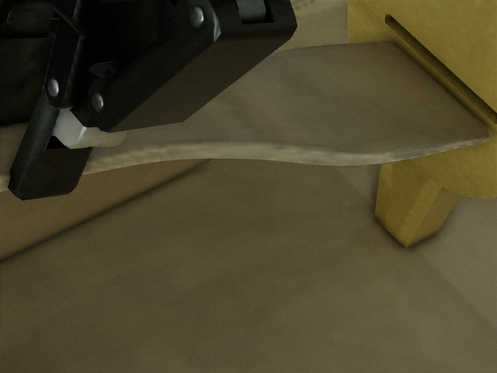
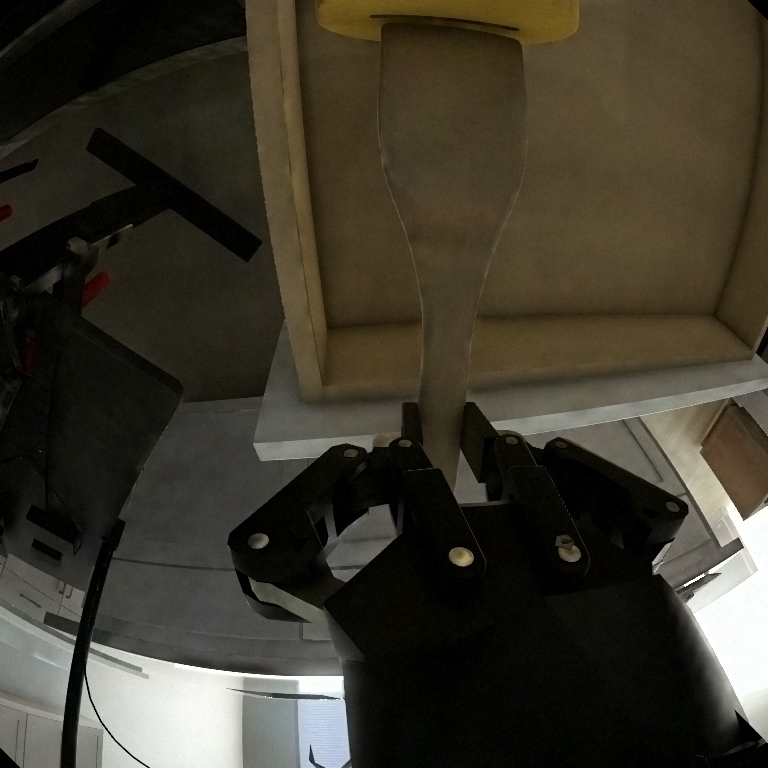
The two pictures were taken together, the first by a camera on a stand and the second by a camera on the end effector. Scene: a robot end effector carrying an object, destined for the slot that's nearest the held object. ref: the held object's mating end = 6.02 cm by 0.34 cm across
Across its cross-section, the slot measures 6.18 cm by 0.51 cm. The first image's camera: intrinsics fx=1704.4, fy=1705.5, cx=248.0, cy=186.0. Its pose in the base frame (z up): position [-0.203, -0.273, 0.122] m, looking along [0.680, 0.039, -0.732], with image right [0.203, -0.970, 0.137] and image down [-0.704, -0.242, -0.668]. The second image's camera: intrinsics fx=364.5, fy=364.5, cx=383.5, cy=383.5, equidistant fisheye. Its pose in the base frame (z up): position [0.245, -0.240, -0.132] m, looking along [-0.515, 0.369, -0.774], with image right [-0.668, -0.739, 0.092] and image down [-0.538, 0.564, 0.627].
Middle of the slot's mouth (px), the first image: (440, 67)
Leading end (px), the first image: (441, 88)
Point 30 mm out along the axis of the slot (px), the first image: (378, 97)
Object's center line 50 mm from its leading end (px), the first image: (341, 104)
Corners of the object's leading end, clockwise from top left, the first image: (396, 42), (491, 130), (488, 137), (393, 48)
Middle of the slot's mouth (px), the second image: (447, 19)
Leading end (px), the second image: (453, 27)
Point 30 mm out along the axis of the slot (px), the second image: (449, 83)
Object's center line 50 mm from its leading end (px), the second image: (455, 126)
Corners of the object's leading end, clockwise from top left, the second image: (387, 20), (516, 37), (514, 39), (387, 23)
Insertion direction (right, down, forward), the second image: [-0.03, -0.77, -0.63]
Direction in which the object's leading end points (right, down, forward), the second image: [0.01, -0.92, -0.40]
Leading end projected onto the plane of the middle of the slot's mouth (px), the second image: (453, 24)
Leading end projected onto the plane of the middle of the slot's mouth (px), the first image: (444, 87)
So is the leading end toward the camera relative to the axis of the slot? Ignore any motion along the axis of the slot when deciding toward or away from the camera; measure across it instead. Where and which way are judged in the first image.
No
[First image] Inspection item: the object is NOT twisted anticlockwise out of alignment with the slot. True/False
False
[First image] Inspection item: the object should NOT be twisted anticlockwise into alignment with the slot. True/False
True
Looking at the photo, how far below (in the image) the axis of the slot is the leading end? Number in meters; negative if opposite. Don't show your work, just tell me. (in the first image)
0.0070
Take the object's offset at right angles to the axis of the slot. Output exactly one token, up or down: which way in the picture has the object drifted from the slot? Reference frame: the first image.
down
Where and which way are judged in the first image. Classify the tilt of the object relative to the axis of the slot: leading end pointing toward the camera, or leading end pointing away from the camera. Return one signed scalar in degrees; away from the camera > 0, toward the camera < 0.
11
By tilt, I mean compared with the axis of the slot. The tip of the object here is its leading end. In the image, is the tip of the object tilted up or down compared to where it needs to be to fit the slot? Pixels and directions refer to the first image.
down
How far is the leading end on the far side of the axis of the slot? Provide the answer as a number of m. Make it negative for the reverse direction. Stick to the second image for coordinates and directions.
0.0073
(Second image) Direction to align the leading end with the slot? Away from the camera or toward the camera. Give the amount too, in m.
Toward, 0.0073 m
